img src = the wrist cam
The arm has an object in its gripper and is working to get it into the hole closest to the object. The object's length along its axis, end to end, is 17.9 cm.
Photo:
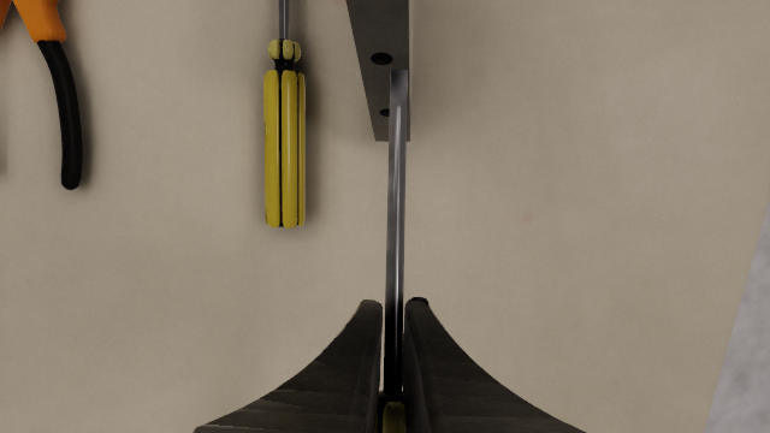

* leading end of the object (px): (399, 70)
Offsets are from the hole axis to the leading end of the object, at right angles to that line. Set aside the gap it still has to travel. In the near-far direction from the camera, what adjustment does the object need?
Move it farther from the camera.
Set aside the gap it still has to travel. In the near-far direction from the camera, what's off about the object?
It's too near the camera.
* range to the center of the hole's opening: 13.9 cm
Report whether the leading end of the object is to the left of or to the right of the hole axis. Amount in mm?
right, 5.1 mm
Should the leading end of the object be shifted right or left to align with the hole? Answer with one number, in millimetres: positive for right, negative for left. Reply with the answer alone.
-5.1
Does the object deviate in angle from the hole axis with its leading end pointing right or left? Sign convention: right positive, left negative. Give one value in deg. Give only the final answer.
-1
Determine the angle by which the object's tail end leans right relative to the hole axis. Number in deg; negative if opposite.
1
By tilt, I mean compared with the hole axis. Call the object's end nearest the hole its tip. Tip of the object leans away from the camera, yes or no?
No
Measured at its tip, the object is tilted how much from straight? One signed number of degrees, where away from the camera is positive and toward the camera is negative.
-7°
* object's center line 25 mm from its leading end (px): (397, 155)
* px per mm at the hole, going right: 3.4
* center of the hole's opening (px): (381, 58)
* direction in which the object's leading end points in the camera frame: [0.02, -0.99, 0.10]
